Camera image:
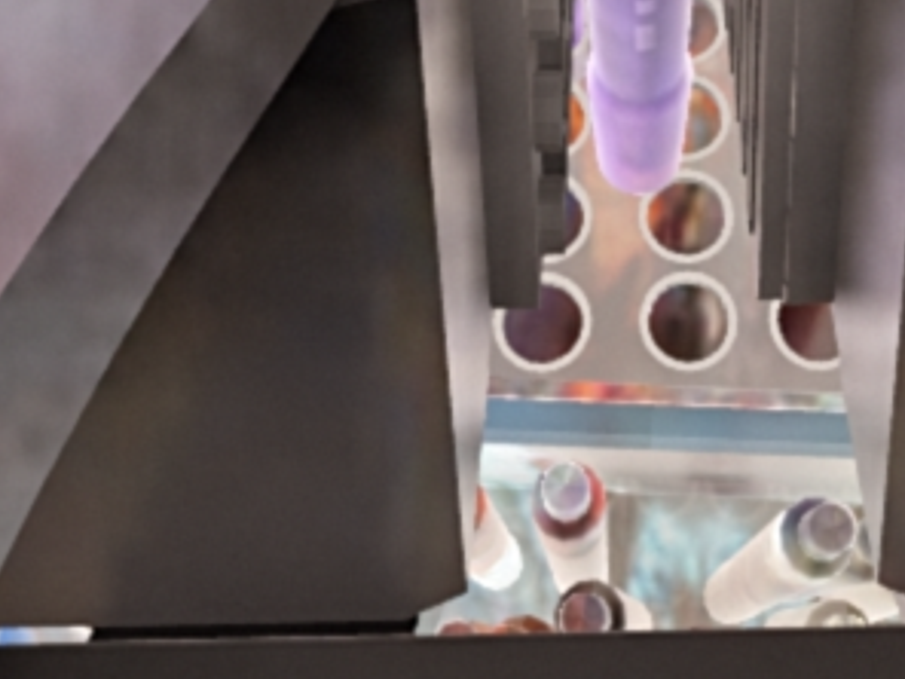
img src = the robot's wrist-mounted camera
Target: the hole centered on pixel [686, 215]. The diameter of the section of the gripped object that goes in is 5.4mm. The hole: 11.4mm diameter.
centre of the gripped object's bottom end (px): (639, 190)
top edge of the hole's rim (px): (685, 176)
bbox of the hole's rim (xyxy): [646, 176, 725, 254]
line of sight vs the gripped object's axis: 16°
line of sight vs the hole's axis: 15°
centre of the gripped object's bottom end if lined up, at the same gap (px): (691, 169)
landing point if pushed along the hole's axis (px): (638, 234)

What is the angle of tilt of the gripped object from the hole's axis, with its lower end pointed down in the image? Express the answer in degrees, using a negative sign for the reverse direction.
0

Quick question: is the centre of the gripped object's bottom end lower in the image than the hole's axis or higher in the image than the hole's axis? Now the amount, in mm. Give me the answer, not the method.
lower, 2.8 mm
